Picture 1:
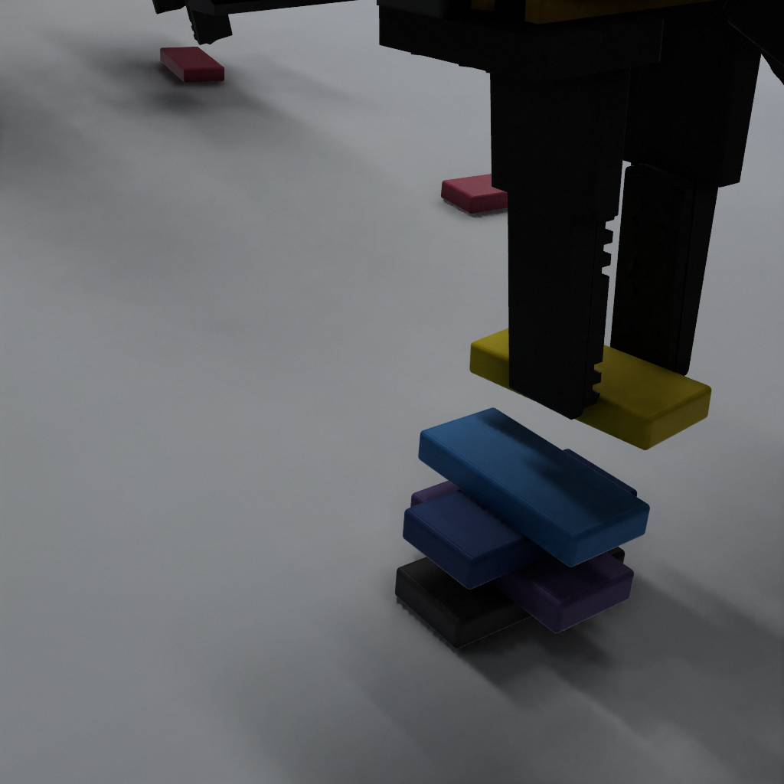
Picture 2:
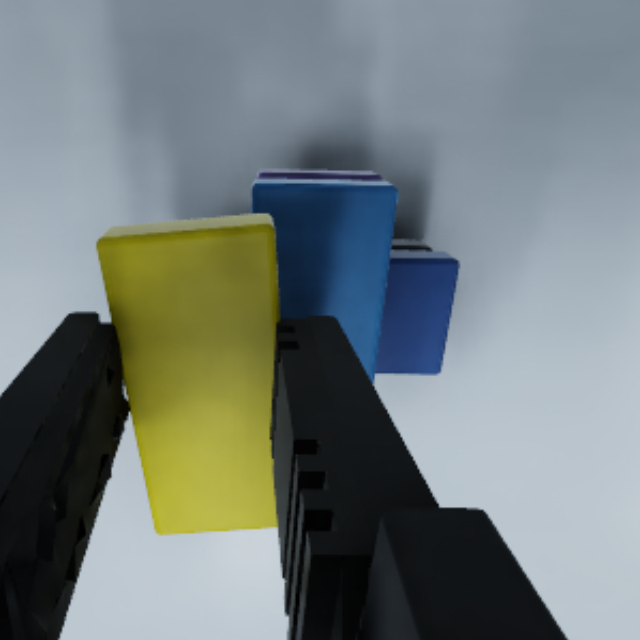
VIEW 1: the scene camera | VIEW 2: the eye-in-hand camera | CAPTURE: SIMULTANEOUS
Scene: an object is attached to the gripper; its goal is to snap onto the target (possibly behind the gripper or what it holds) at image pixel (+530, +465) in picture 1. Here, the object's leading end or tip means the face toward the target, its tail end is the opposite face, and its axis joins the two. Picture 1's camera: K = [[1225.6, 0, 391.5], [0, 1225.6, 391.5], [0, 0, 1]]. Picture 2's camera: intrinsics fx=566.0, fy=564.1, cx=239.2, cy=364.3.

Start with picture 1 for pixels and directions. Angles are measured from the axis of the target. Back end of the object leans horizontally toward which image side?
Left

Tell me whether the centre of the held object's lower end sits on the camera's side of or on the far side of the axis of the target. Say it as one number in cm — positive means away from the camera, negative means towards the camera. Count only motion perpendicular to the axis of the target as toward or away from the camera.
1.3

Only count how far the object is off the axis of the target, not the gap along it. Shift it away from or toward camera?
Toward

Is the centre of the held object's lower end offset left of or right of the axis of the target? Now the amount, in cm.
0.8 cm right

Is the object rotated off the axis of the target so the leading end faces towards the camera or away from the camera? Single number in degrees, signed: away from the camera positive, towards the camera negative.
-1

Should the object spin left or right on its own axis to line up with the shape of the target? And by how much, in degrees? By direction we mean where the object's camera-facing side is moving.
6° left

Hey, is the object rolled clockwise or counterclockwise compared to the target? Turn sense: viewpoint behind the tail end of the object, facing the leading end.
counterclockwise
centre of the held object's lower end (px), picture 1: [584, 395]
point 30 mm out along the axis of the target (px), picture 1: [551, 318]
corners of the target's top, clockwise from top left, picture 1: [416, 429], [493, 404], [654, 504], [575, 538]
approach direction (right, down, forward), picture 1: [-0.06, 0.88, 0.47]
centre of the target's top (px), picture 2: [314, 336]
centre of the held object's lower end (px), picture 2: [208, 378]
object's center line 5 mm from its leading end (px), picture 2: [207, 397]
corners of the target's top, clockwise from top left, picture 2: [250, 181], [402, 184], [366, 461], [243, 457]
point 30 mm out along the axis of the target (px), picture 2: [343, 447]
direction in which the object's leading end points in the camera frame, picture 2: [0.00, -0.46, 0.89]
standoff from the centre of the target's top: 1.0 cm
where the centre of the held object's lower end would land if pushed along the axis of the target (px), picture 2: [213, 350]
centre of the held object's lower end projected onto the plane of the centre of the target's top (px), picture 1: [577, 438]
